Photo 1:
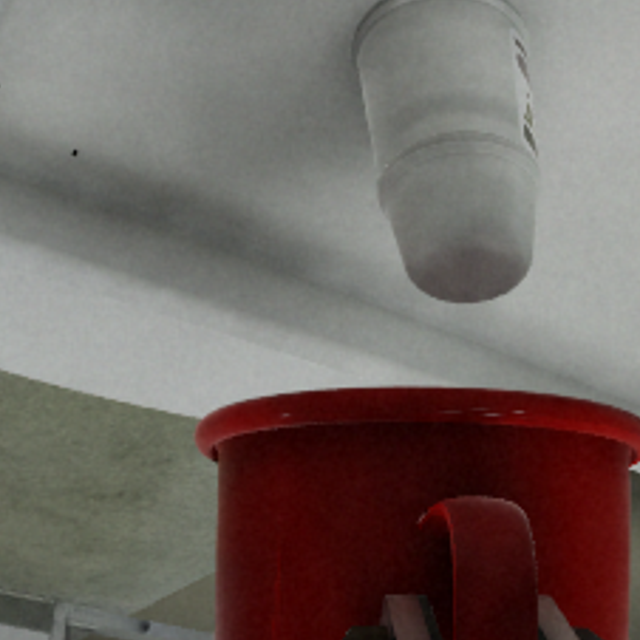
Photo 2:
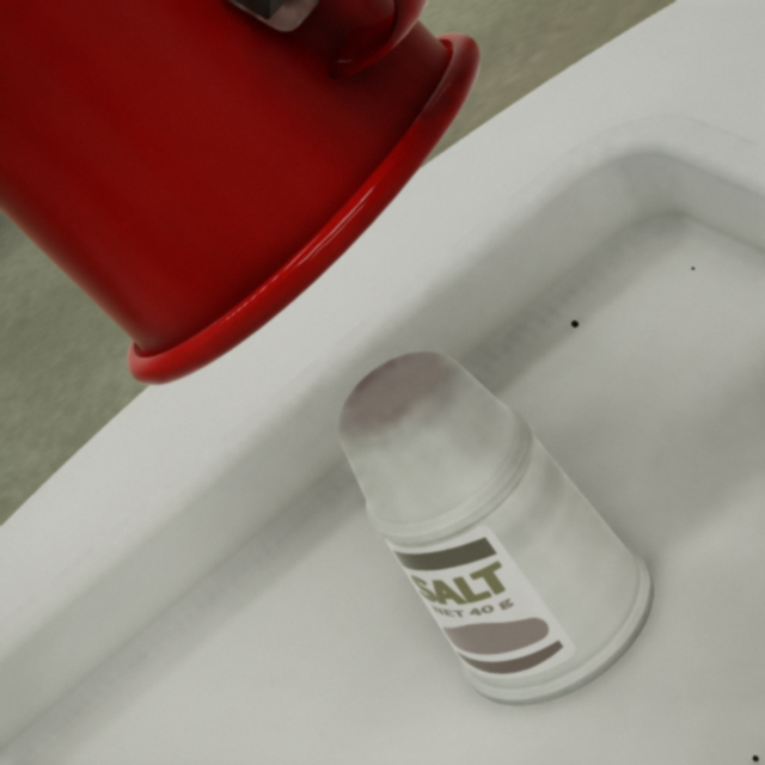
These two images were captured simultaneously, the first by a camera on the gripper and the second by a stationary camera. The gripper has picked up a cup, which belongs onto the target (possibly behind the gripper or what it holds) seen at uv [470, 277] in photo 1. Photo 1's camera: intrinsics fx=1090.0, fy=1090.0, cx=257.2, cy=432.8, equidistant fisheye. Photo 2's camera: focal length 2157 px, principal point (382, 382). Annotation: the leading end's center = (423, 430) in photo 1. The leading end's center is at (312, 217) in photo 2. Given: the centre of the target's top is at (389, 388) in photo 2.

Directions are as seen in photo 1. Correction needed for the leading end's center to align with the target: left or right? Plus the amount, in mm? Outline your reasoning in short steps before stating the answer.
Leading end at (423, 430), target at (470, 277)
Gap along the axis ≈ 35.2 mm
Pushed straight on, it lands at (414, 285)
Its miss has a component of 56.6 px left
Scale that way ≈ 4.61 px/mm
Offset = 56.6 / 4.61 = 12.3 mm
So: 12.3 mm right

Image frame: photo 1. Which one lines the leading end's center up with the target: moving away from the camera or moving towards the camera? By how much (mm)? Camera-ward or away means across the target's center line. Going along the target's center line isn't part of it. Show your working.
Photo 1: leading end at (423, 430), target at (470, 277)
Photo 2: leading end at (312, 217), target at (389, 388)
Let g be the gap along the axis, d the offset away from photo 1's camera, and s the offset to the right in photo 1
s ≈ -12.3 mm
In photo 1 it looks 29.4 mm out along the axis: 0.83 g + 0.56 d + 0.02 s = 29.4
In photo 2 it looks 6.8 mm across the axis (right is positive): -0.79 d - 0.62 s = 6.8
Solving: g = 35.0 mm, d = 1.0 mm
So: 1.0 mm towards

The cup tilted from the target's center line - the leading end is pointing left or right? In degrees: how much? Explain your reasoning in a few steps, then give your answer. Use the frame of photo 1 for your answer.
Leading end at (423, 430)
30 mm back along its center line: (422, 580)
If it were straight, that would be at (431, 571)
The difference has a component of 11.0 px left
At about 5.15 px/mm, that's 11.0 / 5.15 = 2.1 mm
Its rear end leans asin(2.1 / 30) = 4° that way, so its leading end points right
So: 4 degrees right

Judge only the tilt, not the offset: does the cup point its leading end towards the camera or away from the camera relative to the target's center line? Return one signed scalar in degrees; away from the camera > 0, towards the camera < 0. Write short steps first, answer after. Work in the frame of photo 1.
If it were straight, the cup would be seen about 64° from end-on
It's seen about 80° from end-on
Its rear end leans 80 - 64 = 16° away from the camera, so its leading end points towards the camera
So: -16
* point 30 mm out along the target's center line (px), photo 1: (482, 400)
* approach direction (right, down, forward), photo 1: [0.02, -0.90, 0.45]
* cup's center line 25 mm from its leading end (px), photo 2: (221, 125)
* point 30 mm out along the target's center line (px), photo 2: (310, 276)
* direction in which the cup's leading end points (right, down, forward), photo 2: [0.68, 0.68, 0.27]
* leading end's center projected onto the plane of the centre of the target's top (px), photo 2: (402, 348)

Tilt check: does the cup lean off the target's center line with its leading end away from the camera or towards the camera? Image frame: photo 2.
towards

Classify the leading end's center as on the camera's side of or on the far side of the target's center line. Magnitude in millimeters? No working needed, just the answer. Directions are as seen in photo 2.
10.3 mm to the far side
